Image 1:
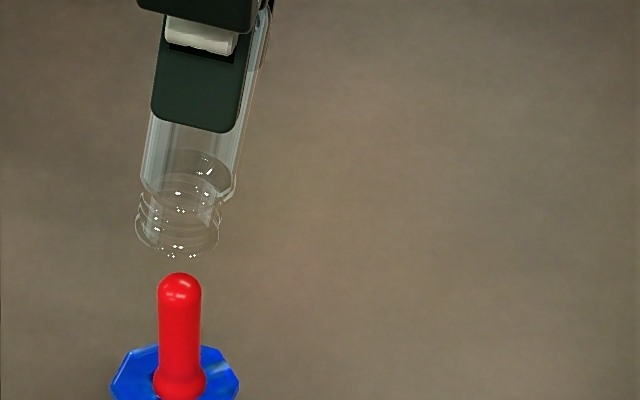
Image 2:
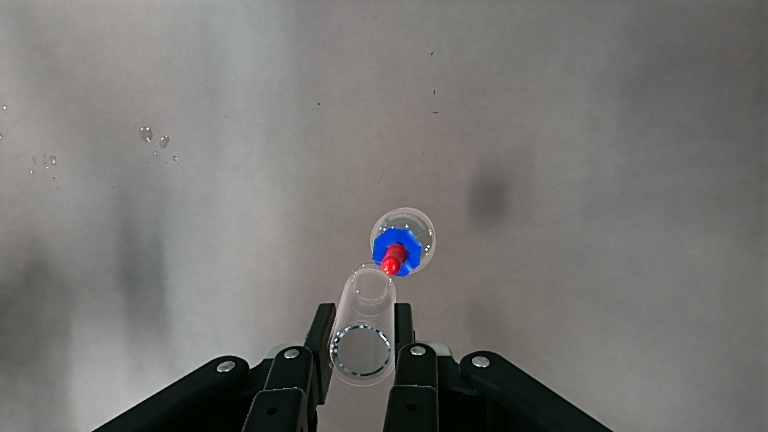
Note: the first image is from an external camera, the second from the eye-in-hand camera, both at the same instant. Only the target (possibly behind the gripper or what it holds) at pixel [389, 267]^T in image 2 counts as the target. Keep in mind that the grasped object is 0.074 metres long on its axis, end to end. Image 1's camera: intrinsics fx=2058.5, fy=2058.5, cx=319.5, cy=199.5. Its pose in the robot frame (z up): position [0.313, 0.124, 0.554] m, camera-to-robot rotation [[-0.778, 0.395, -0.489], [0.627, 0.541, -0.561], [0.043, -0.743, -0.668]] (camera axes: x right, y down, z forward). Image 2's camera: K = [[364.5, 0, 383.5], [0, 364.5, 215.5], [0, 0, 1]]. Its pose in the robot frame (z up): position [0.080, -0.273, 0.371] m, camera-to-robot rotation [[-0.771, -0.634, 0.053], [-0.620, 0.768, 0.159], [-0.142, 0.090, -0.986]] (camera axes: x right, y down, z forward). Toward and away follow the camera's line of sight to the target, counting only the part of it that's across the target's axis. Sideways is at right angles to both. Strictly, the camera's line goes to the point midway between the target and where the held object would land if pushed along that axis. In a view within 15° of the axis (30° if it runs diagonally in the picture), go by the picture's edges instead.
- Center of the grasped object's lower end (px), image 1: (176, 234)
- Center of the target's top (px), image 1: (179, 279)
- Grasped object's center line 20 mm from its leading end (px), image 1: (187, 175)
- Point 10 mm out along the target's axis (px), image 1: (179, 254)
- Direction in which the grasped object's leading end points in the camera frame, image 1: [-0.19, 0.79, 0.58]
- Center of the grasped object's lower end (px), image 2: (371, 279)
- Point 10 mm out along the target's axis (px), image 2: (387, 271)
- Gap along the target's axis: 24.6 mm
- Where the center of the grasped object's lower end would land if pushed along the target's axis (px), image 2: (378, 269)
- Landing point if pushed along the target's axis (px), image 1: (176, 298)
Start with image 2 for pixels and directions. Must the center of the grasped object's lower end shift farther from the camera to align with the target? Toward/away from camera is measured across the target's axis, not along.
No
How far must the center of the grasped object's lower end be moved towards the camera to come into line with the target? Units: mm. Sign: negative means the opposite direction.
4.8
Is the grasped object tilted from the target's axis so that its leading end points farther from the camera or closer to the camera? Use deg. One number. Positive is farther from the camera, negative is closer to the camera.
-2.5
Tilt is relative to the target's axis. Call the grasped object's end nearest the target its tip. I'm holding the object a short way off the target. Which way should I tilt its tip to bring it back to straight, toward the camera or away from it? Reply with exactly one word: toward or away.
away
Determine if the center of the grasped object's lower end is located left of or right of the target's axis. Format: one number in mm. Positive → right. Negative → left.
-5.7
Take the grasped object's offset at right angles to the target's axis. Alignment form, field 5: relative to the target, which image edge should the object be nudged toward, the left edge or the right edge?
Right edge
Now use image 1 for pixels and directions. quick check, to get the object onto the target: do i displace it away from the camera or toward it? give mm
away from the camera, 7.4 mm
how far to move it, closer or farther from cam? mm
farther, 7.4 mm
